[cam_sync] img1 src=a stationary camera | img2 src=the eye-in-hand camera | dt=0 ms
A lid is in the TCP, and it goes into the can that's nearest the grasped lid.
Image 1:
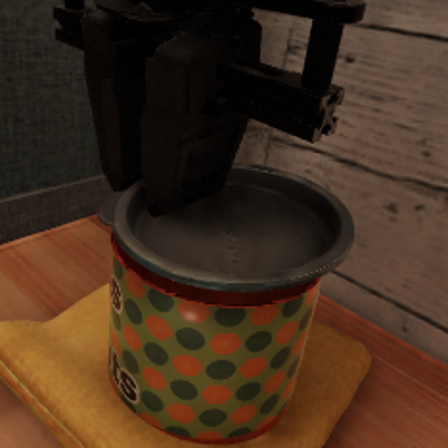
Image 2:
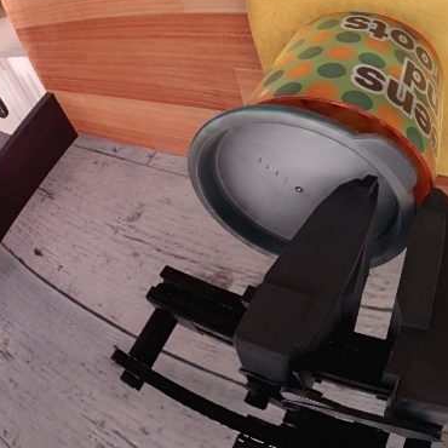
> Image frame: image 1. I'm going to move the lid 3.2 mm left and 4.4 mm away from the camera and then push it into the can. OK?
No. Swing the lid's back end 4° right and 3° away from the camera, pivoting on its leading end. Then make that move, and guide it straight in.
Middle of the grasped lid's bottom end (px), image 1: [231, 230]
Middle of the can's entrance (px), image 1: [219, 238]
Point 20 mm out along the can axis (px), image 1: [227, 177]
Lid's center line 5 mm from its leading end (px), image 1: [232, 215]
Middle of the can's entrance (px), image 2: [324, 183]
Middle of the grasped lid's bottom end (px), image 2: [301, 191]
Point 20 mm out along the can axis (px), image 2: [303, 240]
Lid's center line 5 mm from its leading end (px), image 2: [296, 204]
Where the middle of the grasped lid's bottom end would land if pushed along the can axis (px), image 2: [307, 176]
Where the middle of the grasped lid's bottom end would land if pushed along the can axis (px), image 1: [228, 247]
